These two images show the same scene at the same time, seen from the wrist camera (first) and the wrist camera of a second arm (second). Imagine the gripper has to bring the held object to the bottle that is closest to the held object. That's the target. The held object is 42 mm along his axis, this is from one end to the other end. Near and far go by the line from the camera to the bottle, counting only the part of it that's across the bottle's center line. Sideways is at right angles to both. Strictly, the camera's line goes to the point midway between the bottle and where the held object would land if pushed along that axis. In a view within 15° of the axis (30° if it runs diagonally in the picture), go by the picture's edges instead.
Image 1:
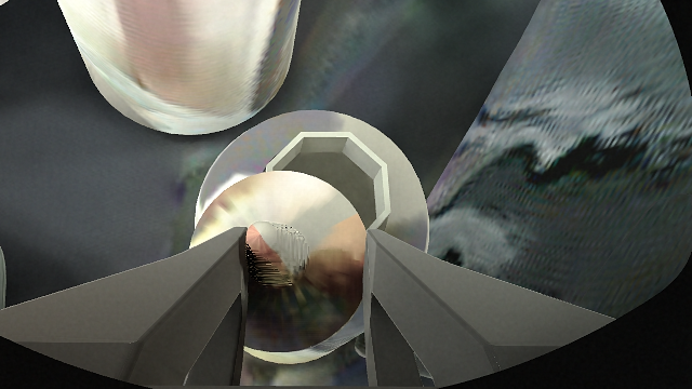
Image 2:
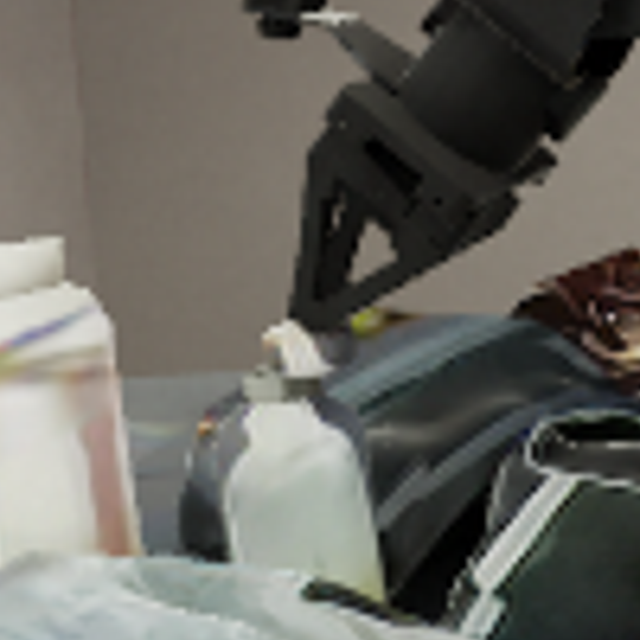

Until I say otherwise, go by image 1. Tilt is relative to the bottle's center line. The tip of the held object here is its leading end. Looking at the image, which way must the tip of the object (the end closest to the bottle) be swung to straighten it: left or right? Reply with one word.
left
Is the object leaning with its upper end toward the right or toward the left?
Its upper end is leaning toward the left.
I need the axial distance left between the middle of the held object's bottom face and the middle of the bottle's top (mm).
4.8
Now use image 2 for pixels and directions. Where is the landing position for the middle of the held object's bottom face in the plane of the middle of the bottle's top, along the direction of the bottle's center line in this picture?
(313, 373)
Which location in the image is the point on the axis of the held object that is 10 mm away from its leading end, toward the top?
(309, 338)
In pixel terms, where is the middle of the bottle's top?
(281, 370)
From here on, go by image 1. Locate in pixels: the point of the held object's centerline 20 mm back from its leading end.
(275, 253)
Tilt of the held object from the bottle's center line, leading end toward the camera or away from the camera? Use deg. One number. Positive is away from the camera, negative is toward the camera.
7.3
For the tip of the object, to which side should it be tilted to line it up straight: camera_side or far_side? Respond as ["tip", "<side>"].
["tip", "camera_side"]
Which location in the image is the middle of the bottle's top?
(329, 188)
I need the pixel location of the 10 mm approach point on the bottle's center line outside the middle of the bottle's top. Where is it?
(335, 175)
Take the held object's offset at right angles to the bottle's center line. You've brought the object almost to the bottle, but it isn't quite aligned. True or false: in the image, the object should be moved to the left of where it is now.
False
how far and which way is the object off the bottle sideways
2.2 mm left
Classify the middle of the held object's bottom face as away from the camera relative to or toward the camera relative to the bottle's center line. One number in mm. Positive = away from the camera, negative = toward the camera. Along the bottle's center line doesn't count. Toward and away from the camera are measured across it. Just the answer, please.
-22.6
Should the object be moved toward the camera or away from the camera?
away from the camera
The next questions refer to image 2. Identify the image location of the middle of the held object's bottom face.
(312, 361)
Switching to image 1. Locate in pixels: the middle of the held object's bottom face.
(285, 266)
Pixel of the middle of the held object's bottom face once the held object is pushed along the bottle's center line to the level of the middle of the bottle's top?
(283, 270)
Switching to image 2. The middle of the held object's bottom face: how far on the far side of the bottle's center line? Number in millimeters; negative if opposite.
-18.6
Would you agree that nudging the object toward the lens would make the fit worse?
Yes
